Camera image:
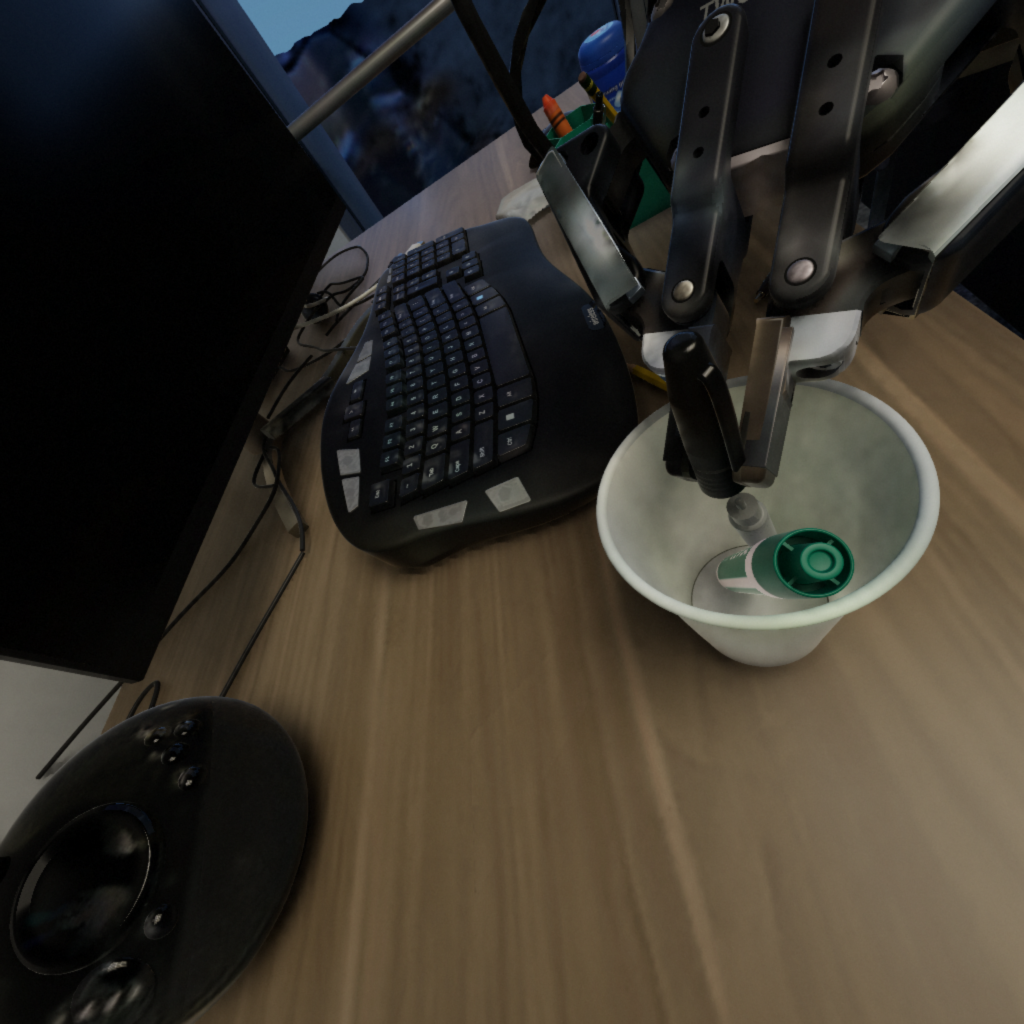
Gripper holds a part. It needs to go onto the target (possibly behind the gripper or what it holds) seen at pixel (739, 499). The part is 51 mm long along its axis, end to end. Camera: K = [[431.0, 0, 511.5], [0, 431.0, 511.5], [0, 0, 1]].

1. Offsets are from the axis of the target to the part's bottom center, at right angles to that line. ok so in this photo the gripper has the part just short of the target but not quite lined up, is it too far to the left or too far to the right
too far to the left
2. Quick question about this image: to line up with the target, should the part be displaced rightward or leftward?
It should be displaced rightward.
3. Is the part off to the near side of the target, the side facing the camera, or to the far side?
near
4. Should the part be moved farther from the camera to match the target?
Yes
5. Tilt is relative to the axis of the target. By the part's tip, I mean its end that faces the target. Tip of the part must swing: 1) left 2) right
1
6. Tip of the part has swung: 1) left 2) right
2
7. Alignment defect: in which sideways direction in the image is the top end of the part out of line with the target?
Left
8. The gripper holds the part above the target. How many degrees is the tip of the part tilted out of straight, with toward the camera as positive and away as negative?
-4°
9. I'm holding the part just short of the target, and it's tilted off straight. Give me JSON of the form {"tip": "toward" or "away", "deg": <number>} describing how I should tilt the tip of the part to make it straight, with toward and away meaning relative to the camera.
{"tip": "toward", "deg": 4}
